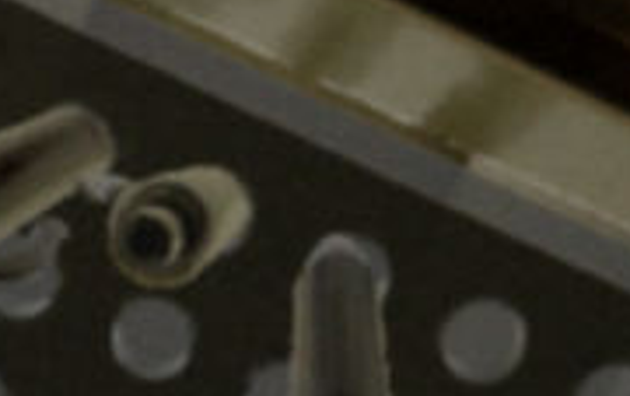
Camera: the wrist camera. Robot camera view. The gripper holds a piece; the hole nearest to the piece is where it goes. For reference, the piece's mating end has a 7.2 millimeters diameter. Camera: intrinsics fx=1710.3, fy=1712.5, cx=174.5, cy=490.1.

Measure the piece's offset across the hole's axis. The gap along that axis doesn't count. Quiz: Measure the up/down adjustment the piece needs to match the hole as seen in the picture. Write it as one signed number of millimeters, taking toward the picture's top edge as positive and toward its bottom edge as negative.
-6 mm
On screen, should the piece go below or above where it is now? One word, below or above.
below
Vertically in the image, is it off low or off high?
High
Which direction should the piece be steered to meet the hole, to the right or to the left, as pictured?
It should be steered to the right.
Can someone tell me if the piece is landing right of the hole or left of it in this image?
It's landing left of it.
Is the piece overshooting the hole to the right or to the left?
left
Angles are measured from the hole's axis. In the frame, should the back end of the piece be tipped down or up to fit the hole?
up
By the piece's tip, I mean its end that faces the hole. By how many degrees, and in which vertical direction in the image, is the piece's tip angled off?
11° up
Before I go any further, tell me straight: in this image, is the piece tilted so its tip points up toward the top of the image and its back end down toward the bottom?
Yes
